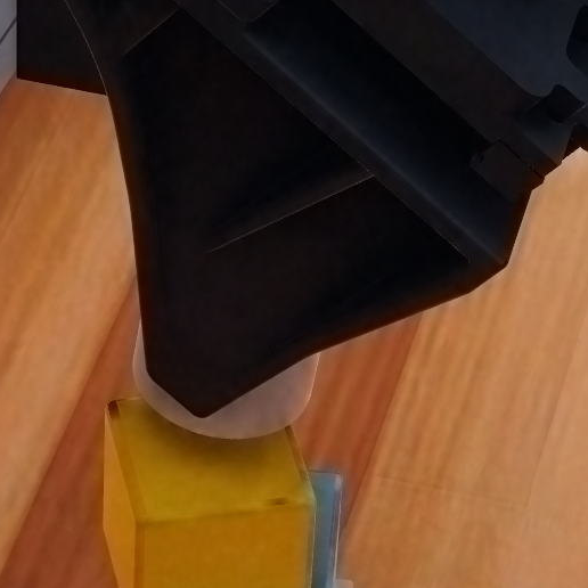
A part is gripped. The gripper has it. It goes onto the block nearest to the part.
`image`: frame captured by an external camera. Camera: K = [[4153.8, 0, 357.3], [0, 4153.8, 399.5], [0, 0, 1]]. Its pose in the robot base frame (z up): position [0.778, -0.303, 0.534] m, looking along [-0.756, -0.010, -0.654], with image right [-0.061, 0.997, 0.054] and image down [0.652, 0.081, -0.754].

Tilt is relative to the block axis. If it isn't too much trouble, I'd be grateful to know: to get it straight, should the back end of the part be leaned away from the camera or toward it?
Away
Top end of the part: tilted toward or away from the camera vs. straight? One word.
toward
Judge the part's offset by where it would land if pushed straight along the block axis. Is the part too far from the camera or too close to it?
Too far from the camera, by 6 mm.
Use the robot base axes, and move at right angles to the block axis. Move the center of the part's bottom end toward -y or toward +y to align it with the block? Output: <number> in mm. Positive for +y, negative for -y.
-1
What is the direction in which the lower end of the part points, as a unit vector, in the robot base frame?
[-0.02, -0.11, -0.99]
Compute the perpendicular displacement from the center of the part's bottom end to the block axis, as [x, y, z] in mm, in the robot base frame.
[5.8, -1.1, 0.0]
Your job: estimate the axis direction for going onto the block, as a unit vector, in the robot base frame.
[0.00, 0.00, -1.00]
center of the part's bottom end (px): (221, 379)
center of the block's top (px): (209, 447)
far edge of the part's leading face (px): (224, 319)
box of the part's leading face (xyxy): [132, 318, 310, 442]
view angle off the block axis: 48°
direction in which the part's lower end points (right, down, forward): [-0.17, 0.73, 0.67]
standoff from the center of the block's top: 10 mm
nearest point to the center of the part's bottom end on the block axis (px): (211, 402)
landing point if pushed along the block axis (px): (219, 424)
